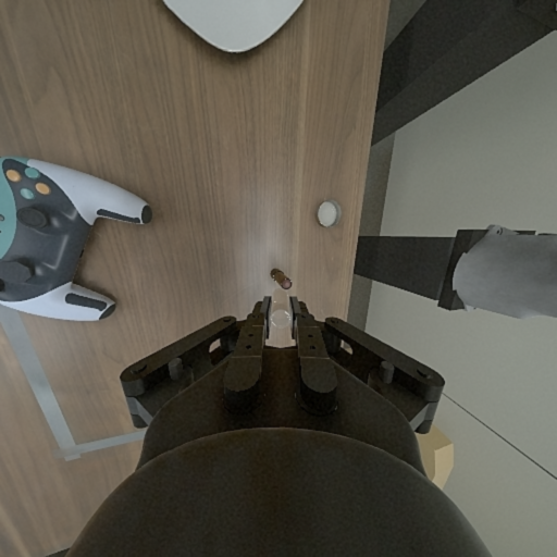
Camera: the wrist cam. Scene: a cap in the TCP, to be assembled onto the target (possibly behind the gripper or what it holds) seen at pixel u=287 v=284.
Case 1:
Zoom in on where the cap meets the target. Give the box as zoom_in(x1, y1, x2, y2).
zoom_in(220, 240, 330, 350)
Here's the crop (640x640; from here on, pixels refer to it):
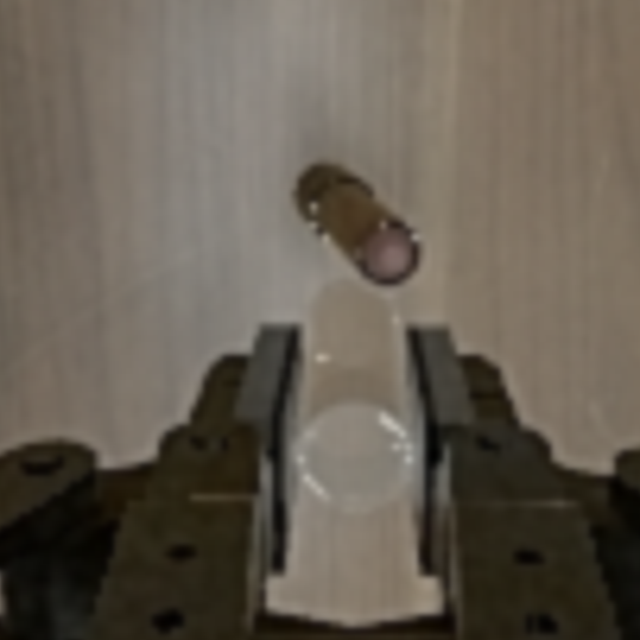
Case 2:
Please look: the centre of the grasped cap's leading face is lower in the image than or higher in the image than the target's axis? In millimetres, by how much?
6.2 mm lower
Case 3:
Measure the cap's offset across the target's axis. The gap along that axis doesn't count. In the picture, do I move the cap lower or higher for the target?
Move it higher in the picture.
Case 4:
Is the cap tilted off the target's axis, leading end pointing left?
no
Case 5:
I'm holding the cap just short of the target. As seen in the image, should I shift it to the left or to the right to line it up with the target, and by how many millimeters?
To the right, 14.3 mm
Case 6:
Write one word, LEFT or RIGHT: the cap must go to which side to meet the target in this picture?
RIGHT
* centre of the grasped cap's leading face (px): (352, 322)
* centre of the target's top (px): (393, 257)
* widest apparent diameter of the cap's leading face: 94 px
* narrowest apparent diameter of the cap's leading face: 87 px
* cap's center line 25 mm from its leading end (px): (353, 376)
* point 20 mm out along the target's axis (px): (425, 286)
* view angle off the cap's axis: 21°
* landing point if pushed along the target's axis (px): (328, 290)
